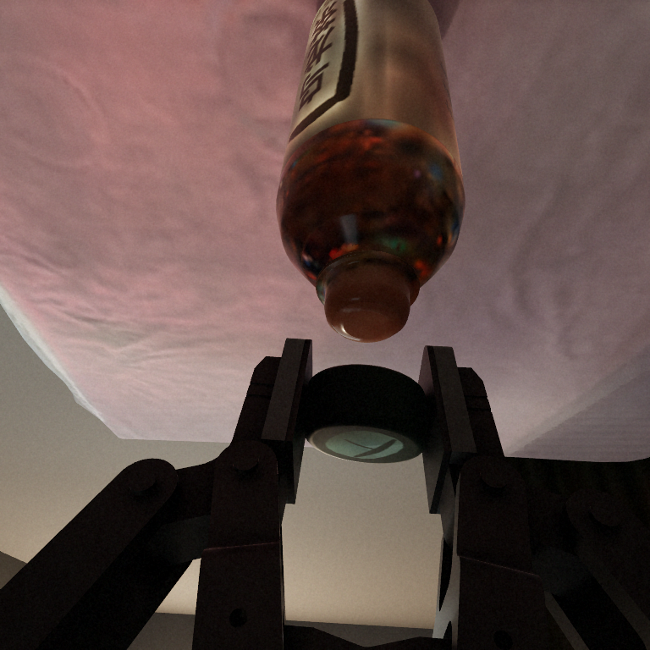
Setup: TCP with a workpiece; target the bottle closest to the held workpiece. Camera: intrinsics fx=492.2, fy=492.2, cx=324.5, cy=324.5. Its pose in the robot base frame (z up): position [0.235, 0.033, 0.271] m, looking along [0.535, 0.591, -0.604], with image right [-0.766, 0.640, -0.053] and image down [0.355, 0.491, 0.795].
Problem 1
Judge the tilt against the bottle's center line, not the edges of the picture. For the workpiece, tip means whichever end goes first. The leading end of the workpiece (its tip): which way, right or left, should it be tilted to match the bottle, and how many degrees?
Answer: Left, 2°
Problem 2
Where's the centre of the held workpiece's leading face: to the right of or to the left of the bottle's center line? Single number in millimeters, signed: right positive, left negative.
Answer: -0.3
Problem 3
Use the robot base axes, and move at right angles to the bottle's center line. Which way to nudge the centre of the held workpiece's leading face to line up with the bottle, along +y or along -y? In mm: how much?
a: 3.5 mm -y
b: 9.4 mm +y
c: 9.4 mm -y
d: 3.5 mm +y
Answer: d
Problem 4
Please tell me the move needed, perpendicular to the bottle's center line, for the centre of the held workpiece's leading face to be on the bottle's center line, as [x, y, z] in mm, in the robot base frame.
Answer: [2.2, 3.5, 0.0]
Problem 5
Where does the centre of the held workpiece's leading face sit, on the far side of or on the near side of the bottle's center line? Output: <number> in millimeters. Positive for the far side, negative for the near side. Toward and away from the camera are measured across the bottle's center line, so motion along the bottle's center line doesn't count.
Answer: -4.1
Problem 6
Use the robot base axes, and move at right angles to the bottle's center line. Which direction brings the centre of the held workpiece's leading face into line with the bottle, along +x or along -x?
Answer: +x
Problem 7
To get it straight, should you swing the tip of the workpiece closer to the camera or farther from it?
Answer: farther
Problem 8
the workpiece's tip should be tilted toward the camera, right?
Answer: no
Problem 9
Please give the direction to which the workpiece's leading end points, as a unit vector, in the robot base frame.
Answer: [-0.07, -0.04, -1.00]
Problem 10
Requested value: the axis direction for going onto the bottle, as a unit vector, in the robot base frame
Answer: [0.00, 0.00, -1.00]
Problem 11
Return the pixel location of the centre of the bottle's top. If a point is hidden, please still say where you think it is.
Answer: (366, 325)
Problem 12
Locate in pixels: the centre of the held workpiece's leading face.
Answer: (365, 388)
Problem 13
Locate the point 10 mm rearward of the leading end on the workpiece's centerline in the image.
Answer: (364, 424)
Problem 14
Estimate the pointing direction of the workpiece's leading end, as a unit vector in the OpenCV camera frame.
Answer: [0.09, -0.84, 0.54]
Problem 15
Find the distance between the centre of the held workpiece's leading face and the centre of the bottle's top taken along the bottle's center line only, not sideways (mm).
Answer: 23.9
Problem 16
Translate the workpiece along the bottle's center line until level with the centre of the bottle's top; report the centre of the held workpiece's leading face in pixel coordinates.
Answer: (365, 317)
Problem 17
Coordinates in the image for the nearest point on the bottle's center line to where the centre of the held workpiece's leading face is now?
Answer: (366, 396)
